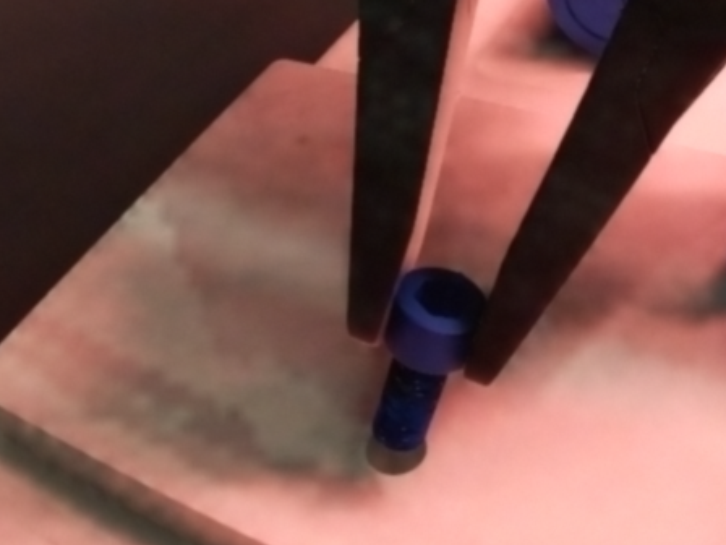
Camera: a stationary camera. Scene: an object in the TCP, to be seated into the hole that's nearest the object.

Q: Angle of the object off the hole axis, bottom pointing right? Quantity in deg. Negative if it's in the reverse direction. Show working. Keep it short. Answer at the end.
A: Bottom at (398, 432)
20 mm back along its center line: (428, 340)
If it were straight, that would be at (383, 347)
The difference has a component of 45.5 px right
At about 7.52 px/mm, that's 45.5 / 7.52 = 6.1 mm
Its tail end leans asin(6.1 / 20) = 18° that way, so its bottom points left
Answer: -18
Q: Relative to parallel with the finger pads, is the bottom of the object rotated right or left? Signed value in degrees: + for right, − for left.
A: 0
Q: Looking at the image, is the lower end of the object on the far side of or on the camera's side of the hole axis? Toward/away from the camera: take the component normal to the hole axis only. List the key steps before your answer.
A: Bottom at (398, 432), hole at (395, 449)
Gap along the axis ≈ 1.8 mm
Pushed straight in, it lands at (399, 438)
Its miss has a component of 9.4 px away from the camera
Scale that way ≈ 5.5 px/mm
Offset = 9.4 / 5.5 = 1.7 mm
Answer: far side
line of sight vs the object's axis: 40°
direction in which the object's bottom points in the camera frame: [-0.13, 0.78, 0.61]
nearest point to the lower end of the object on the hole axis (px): (394, 442)
